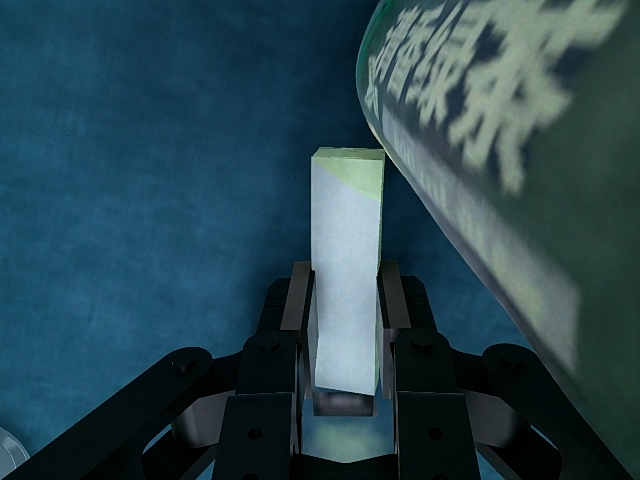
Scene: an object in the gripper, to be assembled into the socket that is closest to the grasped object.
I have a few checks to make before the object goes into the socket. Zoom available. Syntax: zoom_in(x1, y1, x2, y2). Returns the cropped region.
zoom_in(150, 110, 520, 480)
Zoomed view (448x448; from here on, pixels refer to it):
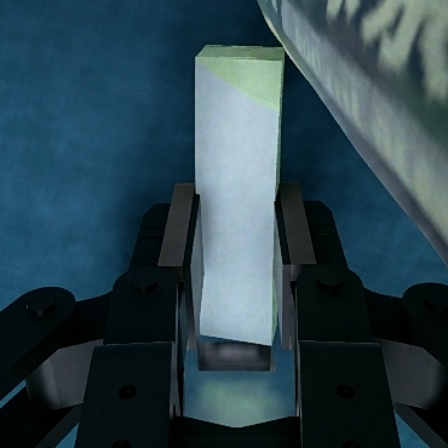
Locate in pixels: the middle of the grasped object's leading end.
(239, 330)
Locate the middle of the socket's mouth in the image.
(235, 356)
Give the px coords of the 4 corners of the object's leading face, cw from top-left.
(209, 314), (277, 325), (271, 347), (199, 335)
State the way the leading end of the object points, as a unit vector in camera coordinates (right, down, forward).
[0.01, 0.93, 0.36]
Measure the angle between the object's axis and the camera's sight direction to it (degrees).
53°
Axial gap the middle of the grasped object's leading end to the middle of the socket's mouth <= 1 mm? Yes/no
No
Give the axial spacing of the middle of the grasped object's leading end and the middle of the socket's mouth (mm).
13 mm
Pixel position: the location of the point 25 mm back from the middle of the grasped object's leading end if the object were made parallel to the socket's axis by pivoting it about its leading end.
(240, 248)
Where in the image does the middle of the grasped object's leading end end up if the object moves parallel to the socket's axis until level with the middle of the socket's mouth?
(238, 368)
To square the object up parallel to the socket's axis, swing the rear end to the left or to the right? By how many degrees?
0°
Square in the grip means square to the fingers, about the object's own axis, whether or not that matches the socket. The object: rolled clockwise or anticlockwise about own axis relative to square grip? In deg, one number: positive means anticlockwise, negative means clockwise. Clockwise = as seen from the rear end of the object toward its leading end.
-13
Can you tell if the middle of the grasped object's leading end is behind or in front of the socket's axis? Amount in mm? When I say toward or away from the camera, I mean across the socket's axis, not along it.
In front, 5 mm
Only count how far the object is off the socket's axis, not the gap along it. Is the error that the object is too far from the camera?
No
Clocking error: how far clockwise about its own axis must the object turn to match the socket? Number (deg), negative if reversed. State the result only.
-15
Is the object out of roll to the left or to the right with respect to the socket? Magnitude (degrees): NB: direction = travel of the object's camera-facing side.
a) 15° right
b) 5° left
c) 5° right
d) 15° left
d
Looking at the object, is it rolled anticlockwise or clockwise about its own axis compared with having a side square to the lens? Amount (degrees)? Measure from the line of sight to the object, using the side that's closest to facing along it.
Clockwise, 13°
